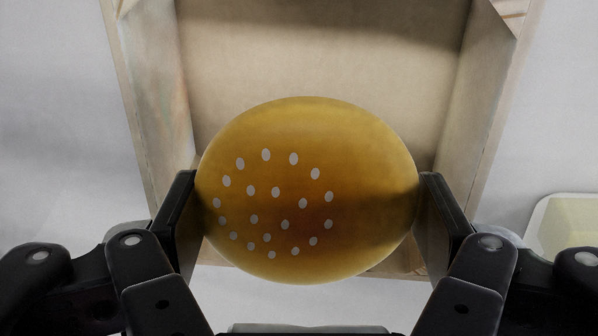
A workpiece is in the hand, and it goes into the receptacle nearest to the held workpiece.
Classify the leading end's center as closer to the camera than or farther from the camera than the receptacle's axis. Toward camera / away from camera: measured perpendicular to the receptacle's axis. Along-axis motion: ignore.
closer

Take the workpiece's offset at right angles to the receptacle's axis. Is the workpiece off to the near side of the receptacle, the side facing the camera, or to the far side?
near

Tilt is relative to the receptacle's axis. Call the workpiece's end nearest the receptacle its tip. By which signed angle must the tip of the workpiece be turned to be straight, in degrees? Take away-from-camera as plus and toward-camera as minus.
-4°

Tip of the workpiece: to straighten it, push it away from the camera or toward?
Toward

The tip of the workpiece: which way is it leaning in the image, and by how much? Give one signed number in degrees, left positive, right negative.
4°

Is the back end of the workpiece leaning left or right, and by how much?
Right, 4°
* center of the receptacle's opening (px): (308, 156)
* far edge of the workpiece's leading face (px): (298, 265)
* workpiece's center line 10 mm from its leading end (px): (306, 210)
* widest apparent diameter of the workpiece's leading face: 214 px
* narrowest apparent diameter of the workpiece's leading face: 171 px
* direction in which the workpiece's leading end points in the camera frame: [0.00, -0.57, 0.82]
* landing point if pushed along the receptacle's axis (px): (310, 142)
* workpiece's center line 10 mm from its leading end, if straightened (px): (303, 212)
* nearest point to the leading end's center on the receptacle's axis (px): (302, 204)
